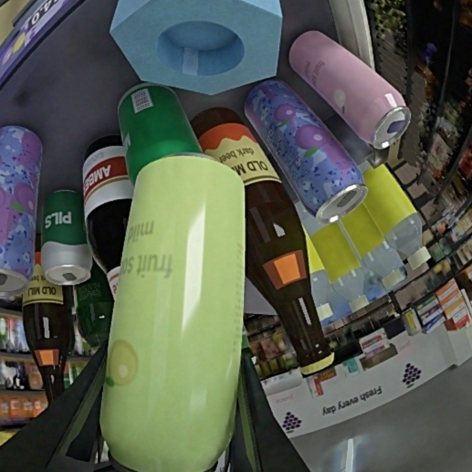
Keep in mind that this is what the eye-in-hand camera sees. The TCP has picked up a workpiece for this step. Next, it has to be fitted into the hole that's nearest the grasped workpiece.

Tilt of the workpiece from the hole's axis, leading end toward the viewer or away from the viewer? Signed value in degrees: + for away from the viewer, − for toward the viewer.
19.3
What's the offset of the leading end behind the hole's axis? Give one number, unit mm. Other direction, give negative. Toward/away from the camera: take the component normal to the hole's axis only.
-0.8
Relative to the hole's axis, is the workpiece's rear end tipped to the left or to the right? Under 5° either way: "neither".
neither
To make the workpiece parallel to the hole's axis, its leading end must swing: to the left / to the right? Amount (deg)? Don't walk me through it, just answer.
0.9° left
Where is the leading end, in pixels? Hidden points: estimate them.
(191, 176)
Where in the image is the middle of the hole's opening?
(199, 51)
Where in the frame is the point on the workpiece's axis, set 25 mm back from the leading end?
(187, 217)
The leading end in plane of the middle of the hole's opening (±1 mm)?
no
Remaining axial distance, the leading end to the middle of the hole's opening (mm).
87.6 mm
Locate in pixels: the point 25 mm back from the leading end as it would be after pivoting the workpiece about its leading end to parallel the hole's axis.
(188, 221)
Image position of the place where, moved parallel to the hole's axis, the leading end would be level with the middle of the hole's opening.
(198, 50)
